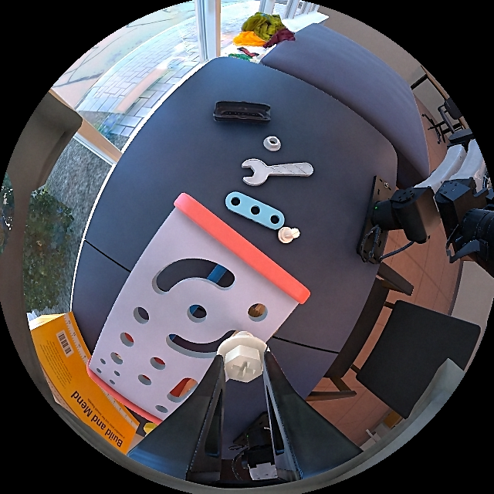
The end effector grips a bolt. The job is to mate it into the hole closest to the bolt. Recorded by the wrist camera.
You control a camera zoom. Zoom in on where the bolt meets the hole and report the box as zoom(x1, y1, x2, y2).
zoom(210, 270, 320, 380)
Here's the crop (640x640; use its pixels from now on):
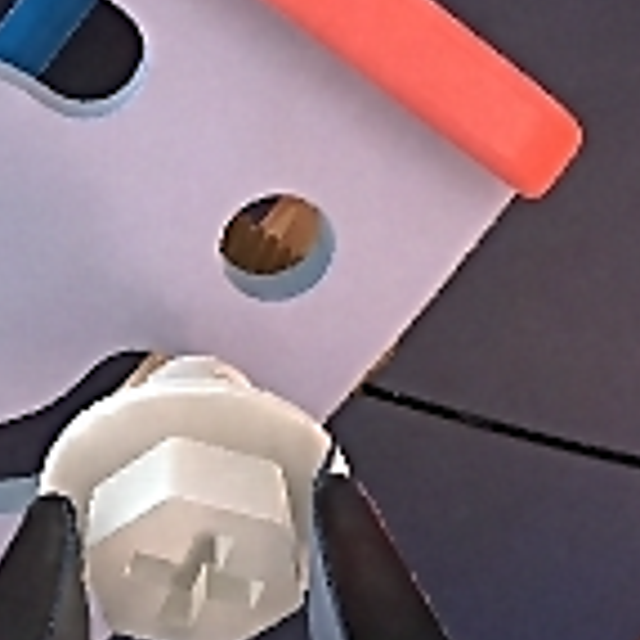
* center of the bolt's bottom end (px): (194, 394)
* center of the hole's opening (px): (277, 249)
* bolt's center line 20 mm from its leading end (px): (192, 481)
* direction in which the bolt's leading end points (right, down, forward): [-0.01, -0.01, 1.00]
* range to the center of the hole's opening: 13.7 cm
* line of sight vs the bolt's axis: 30°
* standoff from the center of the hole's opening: 9 mm
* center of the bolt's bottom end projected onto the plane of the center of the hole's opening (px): (189, 362)
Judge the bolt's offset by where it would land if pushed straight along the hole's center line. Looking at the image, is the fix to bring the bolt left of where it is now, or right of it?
The fix is to bring it right.
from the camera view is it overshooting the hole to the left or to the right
to the left
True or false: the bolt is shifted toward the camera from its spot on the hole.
False
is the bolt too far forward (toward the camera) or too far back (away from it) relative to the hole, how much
too far back, 13 mm
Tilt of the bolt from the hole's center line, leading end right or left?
right
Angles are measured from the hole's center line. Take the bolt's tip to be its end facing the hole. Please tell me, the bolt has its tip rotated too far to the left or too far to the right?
Too far to the right.
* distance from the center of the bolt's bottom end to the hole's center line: 20 mm
